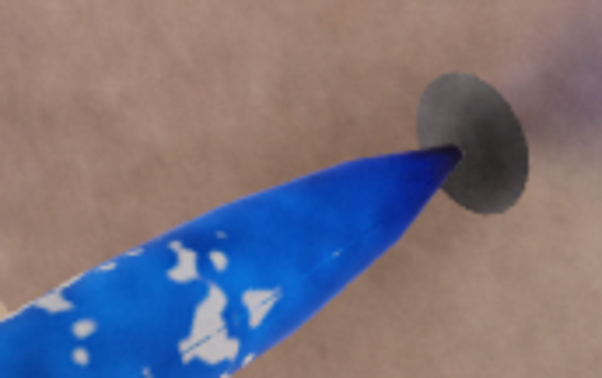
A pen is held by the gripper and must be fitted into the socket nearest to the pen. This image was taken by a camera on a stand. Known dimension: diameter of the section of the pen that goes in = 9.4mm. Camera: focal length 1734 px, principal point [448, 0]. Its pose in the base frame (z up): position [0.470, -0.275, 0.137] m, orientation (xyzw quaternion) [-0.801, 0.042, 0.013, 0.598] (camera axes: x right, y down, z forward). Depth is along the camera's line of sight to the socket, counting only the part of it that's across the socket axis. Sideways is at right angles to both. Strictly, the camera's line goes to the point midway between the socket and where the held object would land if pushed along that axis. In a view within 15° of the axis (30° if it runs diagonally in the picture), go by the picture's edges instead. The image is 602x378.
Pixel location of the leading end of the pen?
[456, 152]

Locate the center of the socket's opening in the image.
[471, 143]

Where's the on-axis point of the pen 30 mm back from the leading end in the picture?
[161, 323]

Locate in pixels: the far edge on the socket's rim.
[425, 165]

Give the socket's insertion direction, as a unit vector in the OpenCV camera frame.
[0.67, -0.26, 0.70]

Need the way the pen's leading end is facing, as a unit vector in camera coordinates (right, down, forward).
[0.66, -0.32, 0.68]

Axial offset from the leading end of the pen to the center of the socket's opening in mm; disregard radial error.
2.1 mm

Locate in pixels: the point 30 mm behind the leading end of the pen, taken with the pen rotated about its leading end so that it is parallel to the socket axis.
[156, 296]

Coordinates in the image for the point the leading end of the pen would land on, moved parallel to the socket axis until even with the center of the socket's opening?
[473, 144]

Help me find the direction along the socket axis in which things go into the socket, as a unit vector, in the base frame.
[0.71, 0.71, 0.00]

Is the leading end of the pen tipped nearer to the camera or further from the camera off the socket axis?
nearer

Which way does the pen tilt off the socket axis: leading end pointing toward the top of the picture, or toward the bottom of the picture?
up

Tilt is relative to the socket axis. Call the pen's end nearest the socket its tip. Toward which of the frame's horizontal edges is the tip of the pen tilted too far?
Toward the top edge

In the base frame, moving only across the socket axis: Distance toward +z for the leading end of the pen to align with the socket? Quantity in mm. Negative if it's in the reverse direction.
0.0

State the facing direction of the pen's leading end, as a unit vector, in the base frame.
[0.70, 0.71, 0.07]
